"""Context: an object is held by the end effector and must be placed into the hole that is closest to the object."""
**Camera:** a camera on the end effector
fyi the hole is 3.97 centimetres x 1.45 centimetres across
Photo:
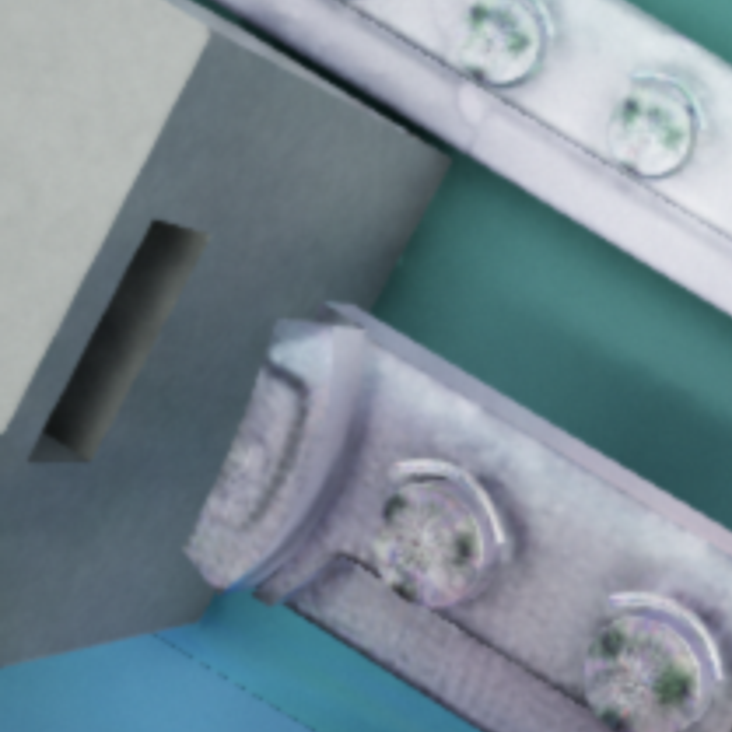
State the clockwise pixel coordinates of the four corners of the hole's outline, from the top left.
[153, 218], [211, 234], [91, 461], [24, 463]
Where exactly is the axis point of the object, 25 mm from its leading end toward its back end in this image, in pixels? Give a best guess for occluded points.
[418, 529]
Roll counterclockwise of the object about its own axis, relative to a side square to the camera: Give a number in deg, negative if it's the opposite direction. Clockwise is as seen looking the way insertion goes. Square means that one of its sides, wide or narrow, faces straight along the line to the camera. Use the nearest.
22
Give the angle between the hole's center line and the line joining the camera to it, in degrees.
60
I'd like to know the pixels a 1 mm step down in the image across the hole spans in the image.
7.0
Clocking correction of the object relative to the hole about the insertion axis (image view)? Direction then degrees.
CW 7 deg
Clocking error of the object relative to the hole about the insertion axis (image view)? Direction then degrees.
CCW 7 deg
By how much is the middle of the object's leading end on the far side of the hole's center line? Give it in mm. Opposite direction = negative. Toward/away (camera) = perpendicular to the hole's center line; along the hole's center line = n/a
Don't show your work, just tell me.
-19.4
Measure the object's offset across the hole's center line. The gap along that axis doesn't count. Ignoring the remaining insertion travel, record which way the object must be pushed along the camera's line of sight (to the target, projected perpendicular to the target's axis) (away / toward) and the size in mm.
Away, 19.4 mm
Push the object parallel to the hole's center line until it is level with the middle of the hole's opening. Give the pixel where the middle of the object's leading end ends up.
[49, 301]
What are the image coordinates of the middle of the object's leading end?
[264, 434]
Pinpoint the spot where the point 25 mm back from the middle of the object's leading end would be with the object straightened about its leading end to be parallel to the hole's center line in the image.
[426, 533]
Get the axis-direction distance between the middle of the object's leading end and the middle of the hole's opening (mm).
33.3
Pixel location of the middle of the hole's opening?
[120, 346]
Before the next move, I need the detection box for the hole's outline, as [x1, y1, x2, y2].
[24, 218, 211, 463]
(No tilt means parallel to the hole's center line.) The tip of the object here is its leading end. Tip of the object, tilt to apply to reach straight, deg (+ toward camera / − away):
7°
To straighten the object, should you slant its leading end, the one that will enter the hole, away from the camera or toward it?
toward
